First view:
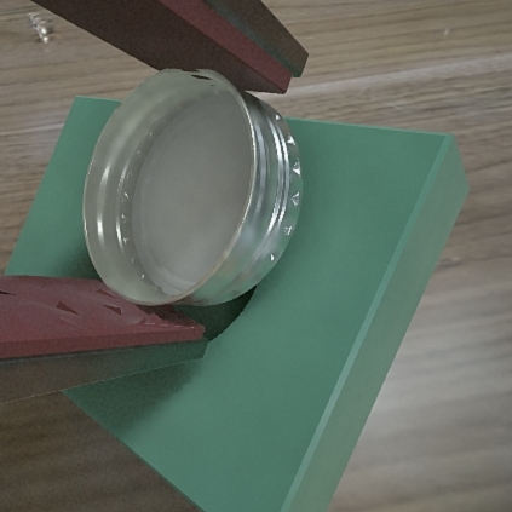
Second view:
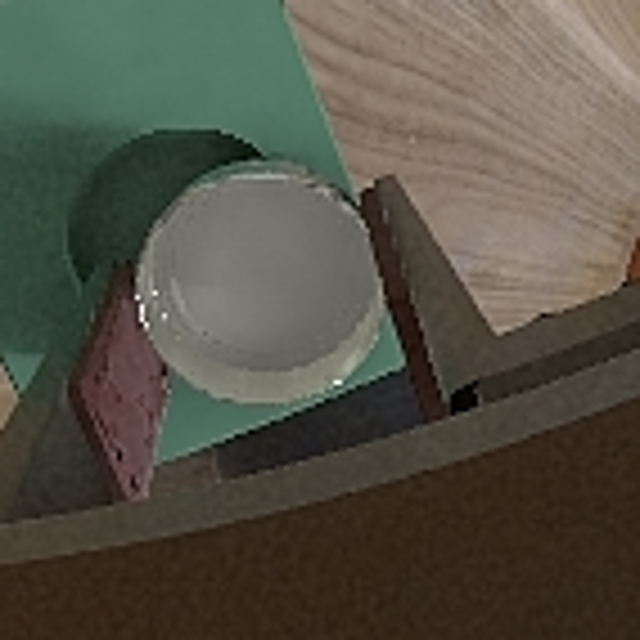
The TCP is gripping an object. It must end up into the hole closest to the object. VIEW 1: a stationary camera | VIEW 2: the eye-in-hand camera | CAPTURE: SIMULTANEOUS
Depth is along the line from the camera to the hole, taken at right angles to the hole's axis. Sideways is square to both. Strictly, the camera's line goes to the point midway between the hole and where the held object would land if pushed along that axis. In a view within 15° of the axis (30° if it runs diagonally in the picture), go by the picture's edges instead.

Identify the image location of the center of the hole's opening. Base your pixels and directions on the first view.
[168, 251]
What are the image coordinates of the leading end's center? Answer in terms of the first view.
[206, 200]
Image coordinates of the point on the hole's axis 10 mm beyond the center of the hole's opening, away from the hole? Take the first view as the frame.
[137, 237]
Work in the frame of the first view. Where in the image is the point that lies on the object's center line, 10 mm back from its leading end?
[167, 190]
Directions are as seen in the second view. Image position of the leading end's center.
[264, 268]
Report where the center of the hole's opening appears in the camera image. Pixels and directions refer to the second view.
[185, 244]
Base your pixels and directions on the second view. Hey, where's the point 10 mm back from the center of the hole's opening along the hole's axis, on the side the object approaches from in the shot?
[190, 263]
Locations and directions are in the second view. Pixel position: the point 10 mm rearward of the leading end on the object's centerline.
[261, 287]
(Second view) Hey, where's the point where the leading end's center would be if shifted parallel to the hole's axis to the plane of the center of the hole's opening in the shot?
[260, 259]
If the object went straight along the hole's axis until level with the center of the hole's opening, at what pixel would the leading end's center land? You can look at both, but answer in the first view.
[219, 209]
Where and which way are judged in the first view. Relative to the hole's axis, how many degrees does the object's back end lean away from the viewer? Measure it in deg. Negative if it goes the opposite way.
5
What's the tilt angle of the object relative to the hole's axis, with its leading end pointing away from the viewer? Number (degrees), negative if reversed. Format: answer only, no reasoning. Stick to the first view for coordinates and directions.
-5
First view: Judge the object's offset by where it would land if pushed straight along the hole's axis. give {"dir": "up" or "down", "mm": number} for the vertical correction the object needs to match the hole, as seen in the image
{"dir": "down", "mm": 11.7}
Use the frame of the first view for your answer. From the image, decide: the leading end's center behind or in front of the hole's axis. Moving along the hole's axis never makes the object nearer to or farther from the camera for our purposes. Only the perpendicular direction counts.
in front
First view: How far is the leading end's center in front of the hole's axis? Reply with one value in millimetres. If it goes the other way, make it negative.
6.0
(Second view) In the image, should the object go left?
Yes
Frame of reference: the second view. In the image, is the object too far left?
No
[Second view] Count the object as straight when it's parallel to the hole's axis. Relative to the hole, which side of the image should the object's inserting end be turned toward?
Left
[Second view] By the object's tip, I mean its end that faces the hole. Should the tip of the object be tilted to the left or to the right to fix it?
The tip should be tilted to the left.
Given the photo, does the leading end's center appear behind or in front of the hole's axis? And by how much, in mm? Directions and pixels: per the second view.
behind, 7.1 mm
